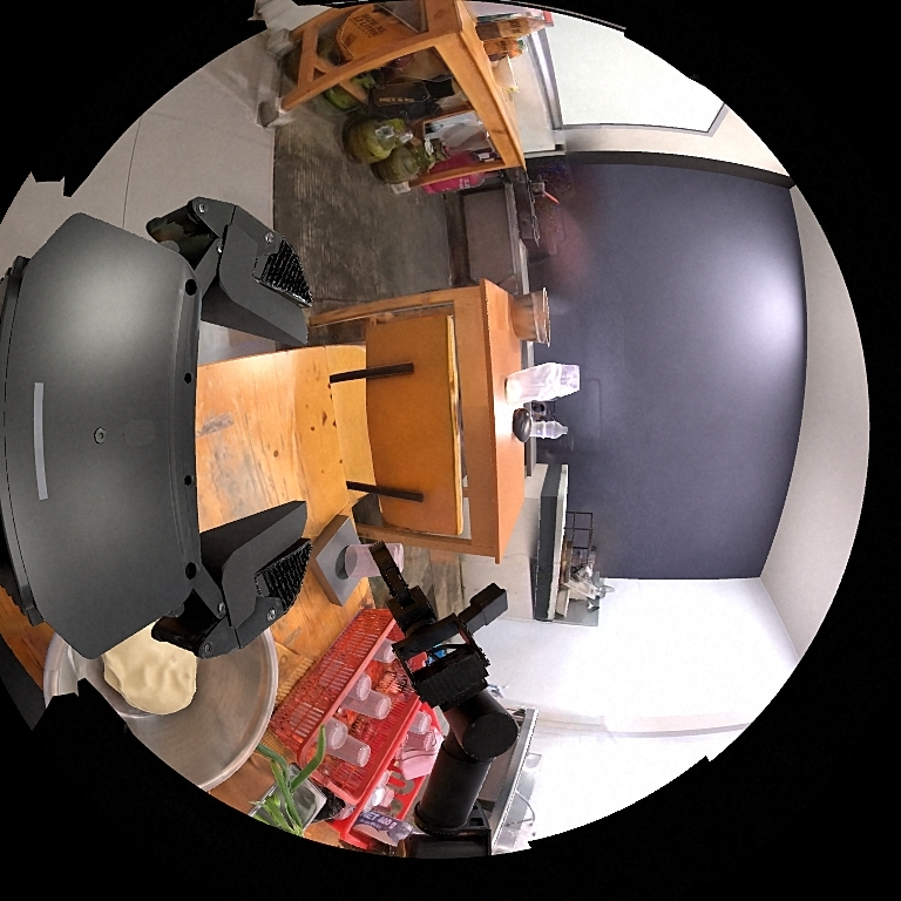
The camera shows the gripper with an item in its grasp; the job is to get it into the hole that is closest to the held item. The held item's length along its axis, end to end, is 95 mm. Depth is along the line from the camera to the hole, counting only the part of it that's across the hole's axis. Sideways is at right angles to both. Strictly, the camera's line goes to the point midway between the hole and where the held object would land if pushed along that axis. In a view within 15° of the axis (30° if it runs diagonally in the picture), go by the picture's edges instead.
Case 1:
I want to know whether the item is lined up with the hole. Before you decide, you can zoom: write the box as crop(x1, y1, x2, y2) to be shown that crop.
crop(320, 500, 450, 630)
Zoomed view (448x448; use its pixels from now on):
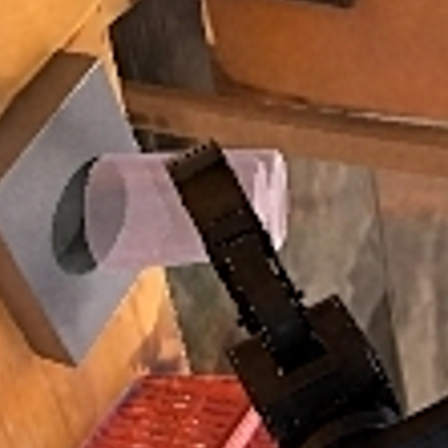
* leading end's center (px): (106, 212)
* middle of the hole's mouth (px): (91, 215)
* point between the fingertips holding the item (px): (204, 188)
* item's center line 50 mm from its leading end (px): (197, 207)
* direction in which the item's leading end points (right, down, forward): [-0.99, 0.14, 0.07]
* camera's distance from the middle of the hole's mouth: 64.3 cm
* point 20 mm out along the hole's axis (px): (122, 223)
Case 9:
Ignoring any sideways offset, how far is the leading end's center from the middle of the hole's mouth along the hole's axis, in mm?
Unclear from this far: roughly 0 to 44 mm. A closer look would settle it.
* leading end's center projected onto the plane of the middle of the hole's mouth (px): (86, 208)
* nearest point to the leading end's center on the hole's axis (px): (110, 220)
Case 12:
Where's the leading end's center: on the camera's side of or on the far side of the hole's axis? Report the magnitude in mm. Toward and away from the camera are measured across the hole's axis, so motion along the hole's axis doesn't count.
Hard to tell from this view: probably between 15.0 mm to the camera's side and 1.0 mm to the far side. A closer look or another angle would help.
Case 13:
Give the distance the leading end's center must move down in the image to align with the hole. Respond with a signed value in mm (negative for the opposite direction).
+3.5
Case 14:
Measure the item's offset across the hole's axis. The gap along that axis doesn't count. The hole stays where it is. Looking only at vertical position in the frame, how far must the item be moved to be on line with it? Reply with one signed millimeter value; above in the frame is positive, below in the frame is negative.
-3.5 mm
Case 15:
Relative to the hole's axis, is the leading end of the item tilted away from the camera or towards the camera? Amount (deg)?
towards, 11°
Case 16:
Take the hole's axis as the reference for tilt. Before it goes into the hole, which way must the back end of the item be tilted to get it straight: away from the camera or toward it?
The back end must be tilted 11° toward the camera.
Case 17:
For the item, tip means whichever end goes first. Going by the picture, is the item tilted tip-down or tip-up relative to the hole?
tip-down
